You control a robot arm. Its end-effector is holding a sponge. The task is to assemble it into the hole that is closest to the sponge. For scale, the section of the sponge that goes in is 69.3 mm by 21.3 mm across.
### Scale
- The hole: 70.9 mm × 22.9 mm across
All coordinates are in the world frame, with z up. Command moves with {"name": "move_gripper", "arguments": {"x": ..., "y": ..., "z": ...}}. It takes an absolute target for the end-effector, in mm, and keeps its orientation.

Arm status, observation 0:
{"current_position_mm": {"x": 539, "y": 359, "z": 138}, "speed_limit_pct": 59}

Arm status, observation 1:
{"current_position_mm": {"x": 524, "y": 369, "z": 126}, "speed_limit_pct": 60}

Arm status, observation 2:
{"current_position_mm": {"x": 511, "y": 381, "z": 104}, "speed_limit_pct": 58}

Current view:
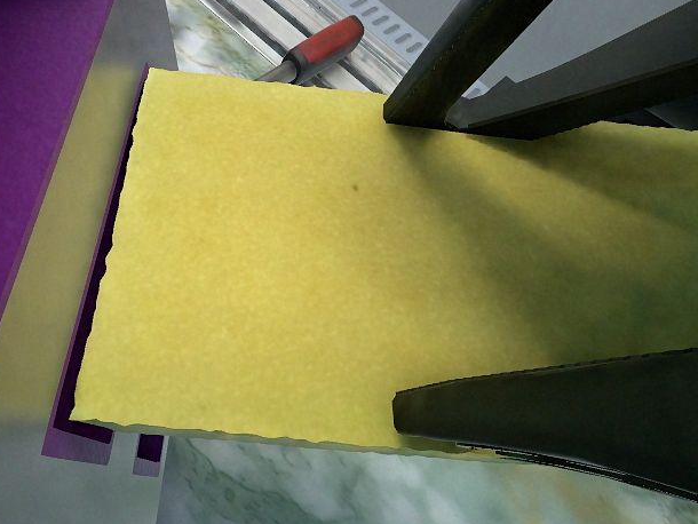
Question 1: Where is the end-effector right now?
{"x": 511, "y": 381, "z": 104}
